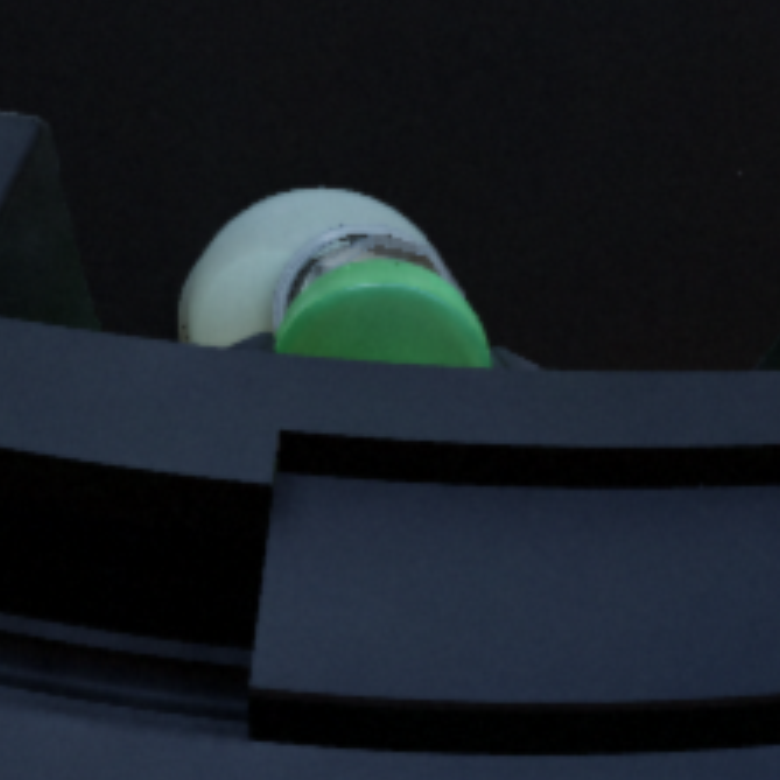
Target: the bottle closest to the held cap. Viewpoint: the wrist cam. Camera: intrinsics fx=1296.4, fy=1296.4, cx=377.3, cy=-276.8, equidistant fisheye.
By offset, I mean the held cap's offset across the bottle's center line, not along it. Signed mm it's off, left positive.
3 mm
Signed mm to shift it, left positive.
-3 mm
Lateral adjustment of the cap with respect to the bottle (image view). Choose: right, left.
Right
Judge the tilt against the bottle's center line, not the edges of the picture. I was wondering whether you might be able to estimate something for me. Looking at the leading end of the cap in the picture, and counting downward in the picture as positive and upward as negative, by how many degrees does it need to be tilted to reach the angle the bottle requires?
+10°
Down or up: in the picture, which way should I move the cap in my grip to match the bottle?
up
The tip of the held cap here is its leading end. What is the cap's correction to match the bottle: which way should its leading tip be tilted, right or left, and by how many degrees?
Left, 9 degrees
